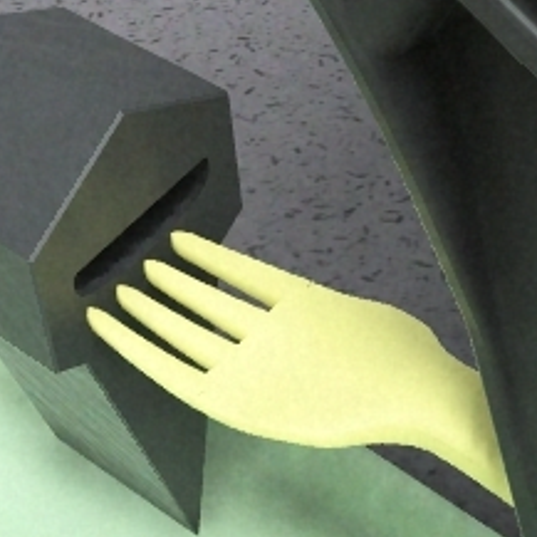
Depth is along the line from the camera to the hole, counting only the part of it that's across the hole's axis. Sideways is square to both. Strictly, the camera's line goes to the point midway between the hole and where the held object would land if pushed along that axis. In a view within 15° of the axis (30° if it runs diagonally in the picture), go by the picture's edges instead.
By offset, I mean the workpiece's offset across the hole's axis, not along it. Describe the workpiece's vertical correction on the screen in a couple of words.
Move it up
